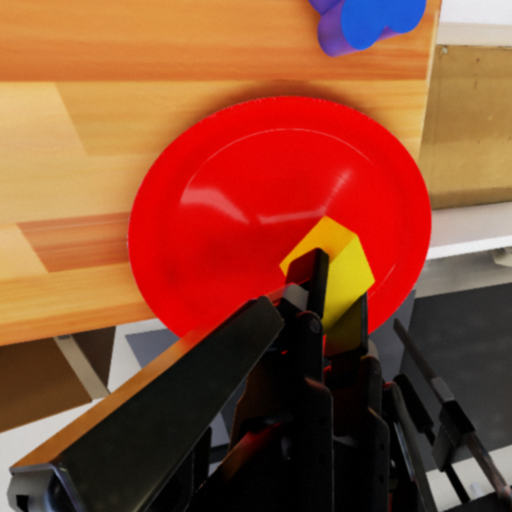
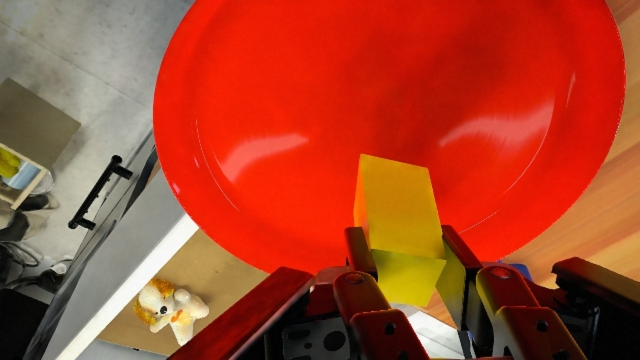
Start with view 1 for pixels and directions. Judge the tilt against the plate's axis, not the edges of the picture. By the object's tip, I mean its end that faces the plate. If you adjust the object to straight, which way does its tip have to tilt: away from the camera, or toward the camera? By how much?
Toward the camera, 6 degrees
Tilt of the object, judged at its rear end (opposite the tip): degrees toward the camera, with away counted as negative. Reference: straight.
6°
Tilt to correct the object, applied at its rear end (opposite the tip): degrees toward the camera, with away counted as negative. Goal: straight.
-6°
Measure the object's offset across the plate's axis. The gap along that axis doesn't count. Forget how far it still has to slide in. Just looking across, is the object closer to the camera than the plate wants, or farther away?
closer
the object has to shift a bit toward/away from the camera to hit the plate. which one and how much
away, 6.3 mm
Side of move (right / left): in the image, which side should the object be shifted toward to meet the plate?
Left
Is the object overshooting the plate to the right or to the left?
right
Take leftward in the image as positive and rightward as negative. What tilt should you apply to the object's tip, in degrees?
-9°
